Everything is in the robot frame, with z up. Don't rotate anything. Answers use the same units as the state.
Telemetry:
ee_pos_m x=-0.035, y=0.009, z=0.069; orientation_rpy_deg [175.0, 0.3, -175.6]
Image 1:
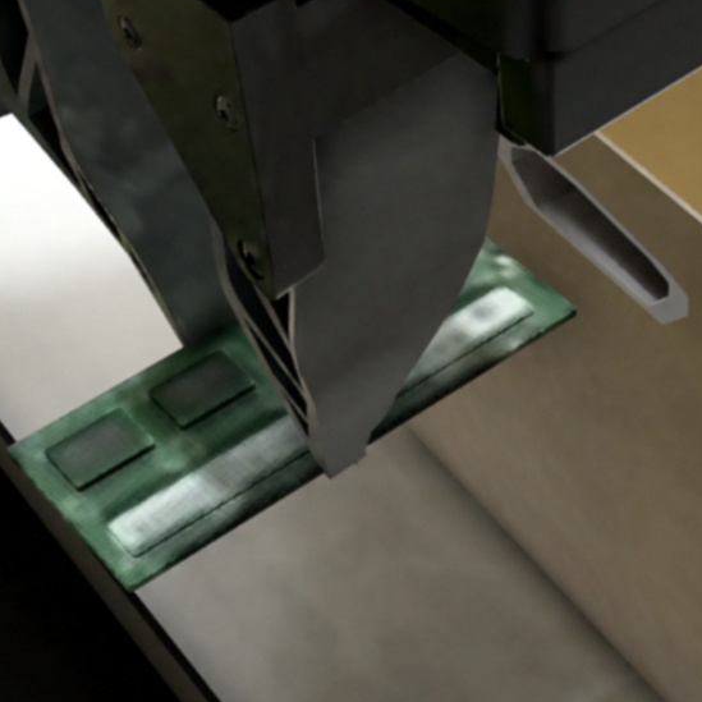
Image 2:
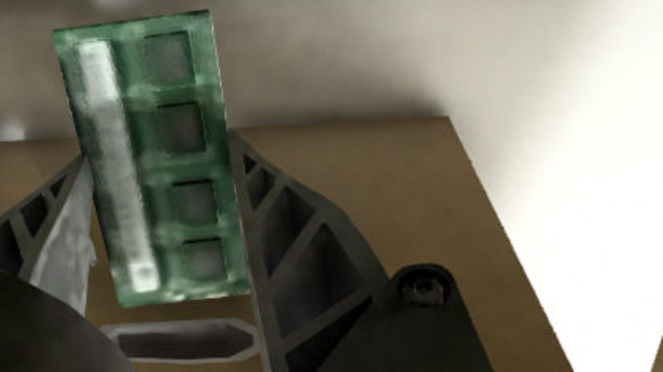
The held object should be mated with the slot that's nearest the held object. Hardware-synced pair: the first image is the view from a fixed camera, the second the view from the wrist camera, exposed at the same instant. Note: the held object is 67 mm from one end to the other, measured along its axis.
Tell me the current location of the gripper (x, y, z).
x=-0.035, y=0.009, z=0.069
